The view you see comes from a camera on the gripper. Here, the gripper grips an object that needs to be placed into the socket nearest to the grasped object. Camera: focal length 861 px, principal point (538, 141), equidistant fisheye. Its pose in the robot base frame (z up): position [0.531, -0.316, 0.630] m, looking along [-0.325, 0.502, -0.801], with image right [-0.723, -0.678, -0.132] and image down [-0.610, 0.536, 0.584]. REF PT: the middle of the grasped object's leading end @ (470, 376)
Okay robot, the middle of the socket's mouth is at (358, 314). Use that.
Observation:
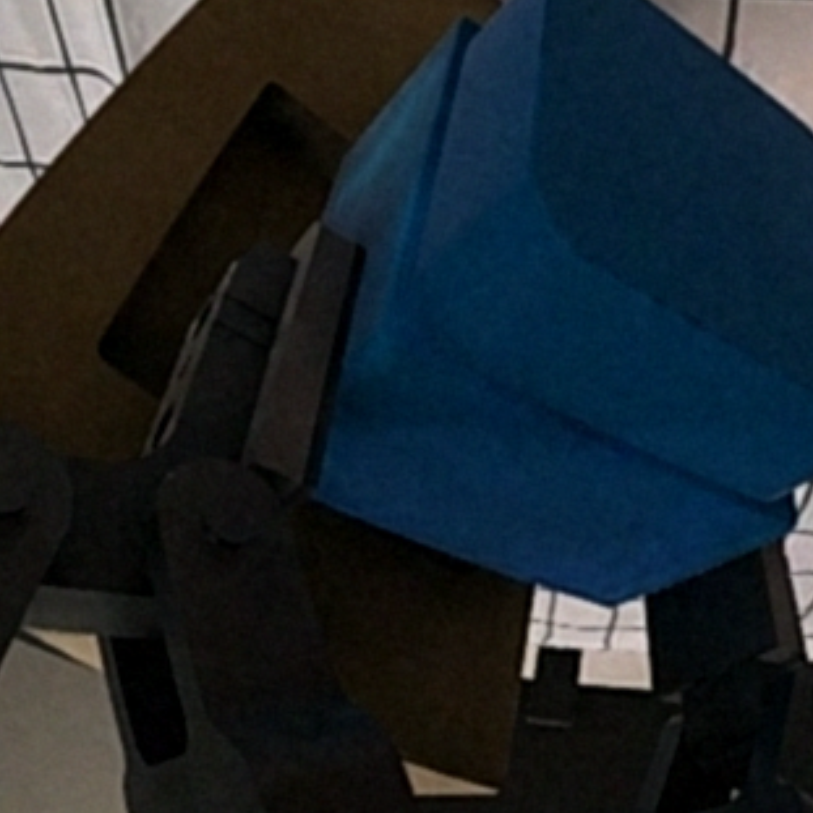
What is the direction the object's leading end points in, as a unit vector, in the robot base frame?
[-0.09, 1.00, 0.02]
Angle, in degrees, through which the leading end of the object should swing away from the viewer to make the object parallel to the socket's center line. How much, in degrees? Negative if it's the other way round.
-2
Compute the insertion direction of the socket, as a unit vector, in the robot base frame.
[0.00, 1.00, 0.00]
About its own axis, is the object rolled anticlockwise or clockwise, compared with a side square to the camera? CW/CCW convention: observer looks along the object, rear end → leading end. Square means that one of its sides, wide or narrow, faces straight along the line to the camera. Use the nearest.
anticlockwise
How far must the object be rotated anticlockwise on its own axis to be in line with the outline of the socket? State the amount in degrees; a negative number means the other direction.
-4
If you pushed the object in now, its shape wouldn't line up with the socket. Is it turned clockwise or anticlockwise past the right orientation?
It's turned anticlockwise past it.
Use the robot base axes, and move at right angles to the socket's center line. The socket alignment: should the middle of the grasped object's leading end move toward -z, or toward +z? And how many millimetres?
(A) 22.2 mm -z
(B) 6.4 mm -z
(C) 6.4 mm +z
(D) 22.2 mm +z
B
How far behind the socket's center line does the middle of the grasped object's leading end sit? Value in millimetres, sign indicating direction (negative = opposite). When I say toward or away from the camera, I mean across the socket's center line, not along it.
+3.2
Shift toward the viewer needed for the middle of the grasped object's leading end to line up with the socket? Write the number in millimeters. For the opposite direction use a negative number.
+3.2
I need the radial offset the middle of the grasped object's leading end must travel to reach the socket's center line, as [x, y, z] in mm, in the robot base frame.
[17.7, 0.0, -6.4]
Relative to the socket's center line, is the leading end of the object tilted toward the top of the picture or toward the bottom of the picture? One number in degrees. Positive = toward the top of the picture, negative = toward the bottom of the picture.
-5
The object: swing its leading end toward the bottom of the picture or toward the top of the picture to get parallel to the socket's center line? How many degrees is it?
up, 5°
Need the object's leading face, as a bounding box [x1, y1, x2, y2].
[238, 152, 617, 611]
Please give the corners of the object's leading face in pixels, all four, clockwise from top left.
(344, 152), (617, 313), (616, 611), (238, 466)
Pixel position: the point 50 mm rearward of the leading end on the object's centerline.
(692, 202)
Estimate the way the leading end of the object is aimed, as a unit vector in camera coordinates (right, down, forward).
[-0.61, 0.60, 0.51]
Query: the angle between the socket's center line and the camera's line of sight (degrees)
43°
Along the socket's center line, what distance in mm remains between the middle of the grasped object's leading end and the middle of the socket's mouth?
10.3 mm
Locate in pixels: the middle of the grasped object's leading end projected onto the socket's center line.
(394, 287)
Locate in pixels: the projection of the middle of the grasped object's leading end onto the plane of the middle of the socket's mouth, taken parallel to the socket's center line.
(431, 398)
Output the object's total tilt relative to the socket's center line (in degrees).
5°
